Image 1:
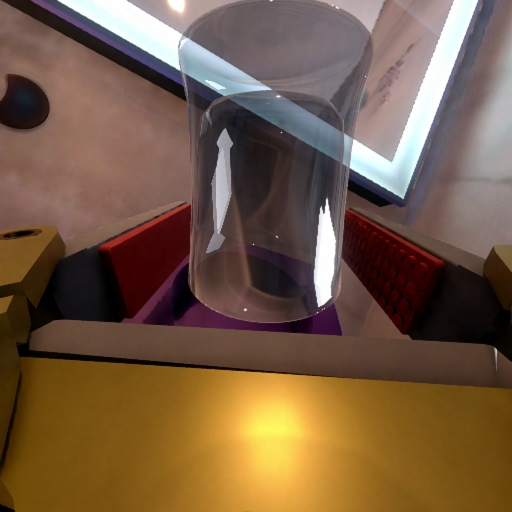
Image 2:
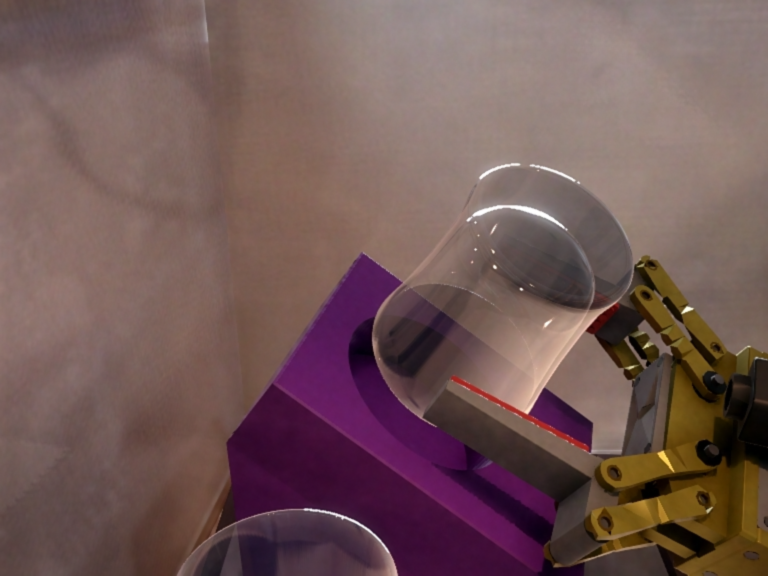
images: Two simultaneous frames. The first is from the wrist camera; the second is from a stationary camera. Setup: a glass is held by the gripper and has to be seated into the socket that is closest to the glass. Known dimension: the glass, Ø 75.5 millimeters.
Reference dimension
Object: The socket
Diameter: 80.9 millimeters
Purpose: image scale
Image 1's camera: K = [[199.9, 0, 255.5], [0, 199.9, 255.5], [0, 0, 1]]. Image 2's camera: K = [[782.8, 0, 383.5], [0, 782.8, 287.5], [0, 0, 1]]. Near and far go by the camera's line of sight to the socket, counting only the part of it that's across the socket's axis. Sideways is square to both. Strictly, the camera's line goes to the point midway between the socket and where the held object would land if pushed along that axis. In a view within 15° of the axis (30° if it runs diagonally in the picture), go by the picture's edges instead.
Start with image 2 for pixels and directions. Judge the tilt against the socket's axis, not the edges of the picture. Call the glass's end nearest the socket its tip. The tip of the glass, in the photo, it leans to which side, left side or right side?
right
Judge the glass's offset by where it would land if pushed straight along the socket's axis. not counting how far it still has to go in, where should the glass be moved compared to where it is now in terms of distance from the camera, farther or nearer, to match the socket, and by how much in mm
nearer, 3.7 mm
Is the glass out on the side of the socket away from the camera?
Yes
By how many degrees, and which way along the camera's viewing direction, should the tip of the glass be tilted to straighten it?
18° toward the camera
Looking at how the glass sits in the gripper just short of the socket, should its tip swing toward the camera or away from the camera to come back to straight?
Its tip should swing 18° toward the camera.
